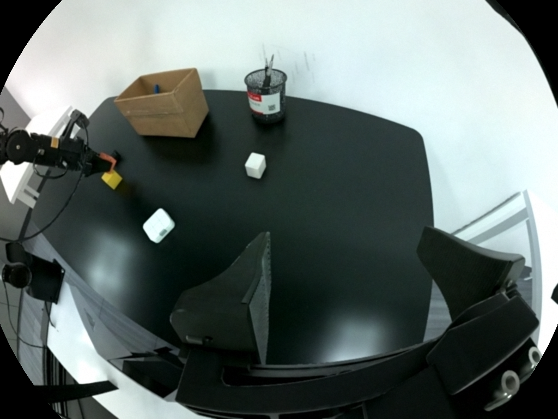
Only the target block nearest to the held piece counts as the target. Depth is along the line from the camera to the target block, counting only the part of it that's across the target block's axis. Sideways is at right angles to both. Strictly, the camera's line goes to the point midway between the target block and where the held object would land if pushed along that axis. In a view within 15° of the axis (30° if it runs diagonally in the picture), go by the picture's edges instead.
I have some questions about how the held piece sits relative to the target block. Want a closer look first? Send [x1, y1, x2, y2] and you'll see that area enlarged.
[80, 130, 180, 230]
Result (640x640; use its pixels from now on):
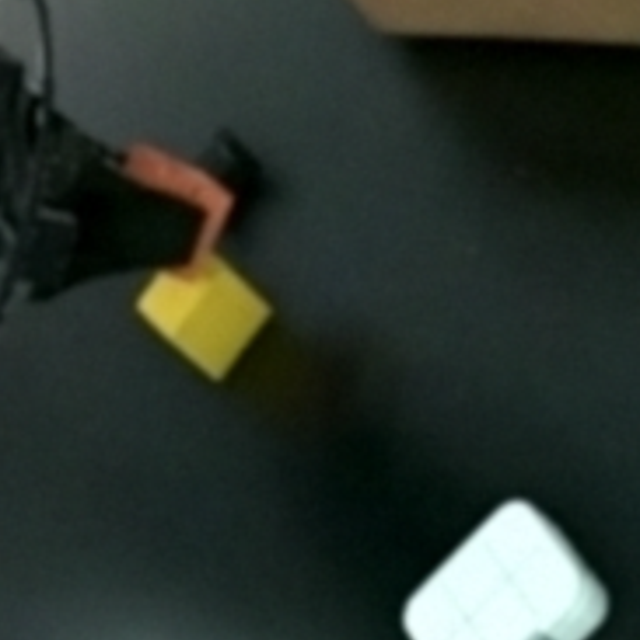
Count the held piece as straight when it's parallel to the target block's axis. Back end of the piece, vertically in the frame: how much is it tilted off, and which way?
19°, down
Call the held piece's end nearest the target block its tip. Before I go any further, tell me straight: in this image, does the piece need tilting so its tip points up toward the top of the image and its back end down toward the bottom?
No
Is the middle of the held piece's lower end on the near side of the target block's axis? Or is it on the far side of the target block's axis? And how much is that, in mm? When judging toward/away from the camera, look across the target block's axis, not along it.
Can't tell exactly from this view: somewhere between 4 mm to the near side and 8 mm to the far side. A closer look or another angle would help.
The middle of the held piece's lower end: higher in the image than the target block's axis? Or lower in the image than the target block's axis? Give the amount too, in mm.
20 mm higher
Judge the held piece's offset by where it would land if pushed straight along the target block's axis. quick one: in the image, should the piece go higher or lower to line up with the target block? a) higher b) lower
b
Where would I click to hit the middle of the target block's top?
[179, 285]
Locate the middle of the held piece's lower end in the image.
[197, 227]
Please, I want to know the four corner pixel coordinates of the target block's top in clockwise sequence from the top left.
[190, 233], [226, 264], [169, 339], [135, 305]
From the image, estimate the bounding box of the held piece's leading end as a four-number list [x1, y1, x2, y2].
[163, 171, 234, 286]
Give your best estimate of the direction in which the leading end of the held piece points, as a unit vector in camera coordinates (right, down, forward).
[0.18, 0.14, 0.97]
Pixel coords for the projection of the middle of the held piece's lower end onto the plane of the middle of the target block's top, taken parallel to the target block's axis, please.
[215, 245]
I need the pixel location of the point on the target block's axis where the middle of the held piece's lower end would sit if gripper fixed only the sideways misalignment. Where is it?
[161, 267]
